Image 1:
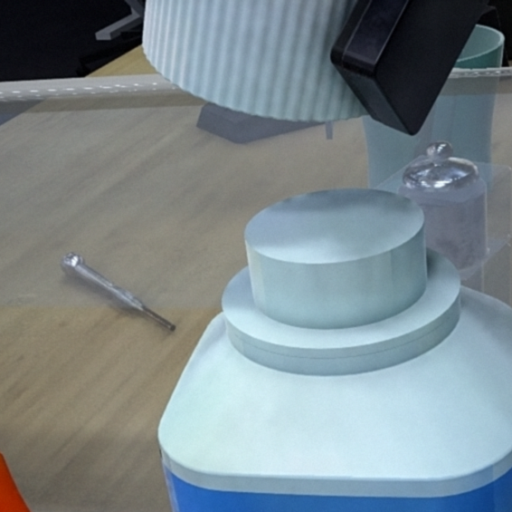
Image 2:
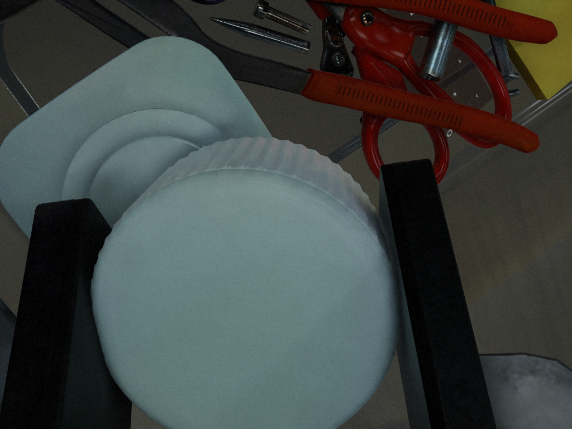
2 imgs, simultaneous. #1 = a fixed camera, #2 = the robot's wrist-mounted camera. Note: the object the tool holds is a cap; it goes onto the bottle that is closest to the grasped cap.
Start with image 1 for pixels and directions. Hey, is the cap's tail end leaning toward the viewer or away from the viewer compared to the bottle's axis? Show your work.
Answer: If it were straight, the cap would be seen about 75° from end-on
It's seen about 67° from end-on
Its tail end leans 75 - 67 = 8° toward the viewer, so its leading end points away from the viewer
Final answer: toward
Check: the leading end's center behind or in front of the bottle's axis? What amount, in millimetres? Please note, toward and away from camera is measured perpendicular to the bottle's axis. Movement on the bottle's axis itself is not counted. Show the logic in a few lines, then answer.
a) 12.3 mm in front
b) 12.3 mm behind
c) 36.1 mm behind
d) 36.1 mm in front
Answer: Leading end at (273, 61), bottle at (333, 223)
Gap along the axis ≈ 22.7 mm
Pushed straight on, it lands at (289, 197)
Its miss has a component of 29.9 px away from the viewer
Scale that way ≈ 2.43 px/mm
Offset = 29.9 / 2.43 = 12.3 mm
Final answer: b
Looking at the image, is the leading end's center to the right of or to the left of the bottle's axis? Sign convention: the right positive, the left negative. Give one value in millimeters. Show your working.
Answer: Leading end at (273, 61), bottle at (333, 223)
Gap along the axis ≈ 22.7 mm
Pushed straight on, it lands at (289, 197)
Its miss has a component of 40.4 px to the left
Scale that way ≈ 6.22 px/mm
Offset = 40.4 / 6.22 = 6.5 mm
Final answer: -6.5
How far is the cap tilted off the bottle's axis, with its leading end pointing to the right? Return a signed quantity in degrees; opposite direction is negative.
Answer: -15
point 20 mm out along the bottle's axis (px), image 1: (321, 96)
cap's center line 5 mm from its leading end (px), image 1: (278, 29)
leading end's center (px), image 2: (258, 263)
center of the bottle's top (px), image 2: (164, 215)
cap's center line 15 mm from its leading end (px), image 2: (247, 304)
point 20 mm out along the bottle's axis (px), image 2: (170, 240)
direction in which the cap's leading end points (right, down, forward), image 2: [0.05, -0.29, 0.96]
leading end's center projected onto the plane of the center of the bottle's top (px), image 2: (235, 231)
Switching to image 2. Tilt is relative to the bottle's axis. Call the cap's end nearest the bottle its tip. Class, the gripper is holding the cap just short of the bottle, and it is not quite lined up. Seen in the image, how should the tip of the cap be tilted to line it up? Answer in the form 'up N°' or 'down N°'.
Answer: down 5°
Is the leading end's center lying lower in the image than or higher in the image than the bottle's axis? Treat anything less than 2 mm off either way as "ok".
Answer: lower
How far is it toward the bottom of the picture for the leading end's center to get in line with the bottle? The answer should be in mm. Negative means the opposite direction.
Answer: -3.9
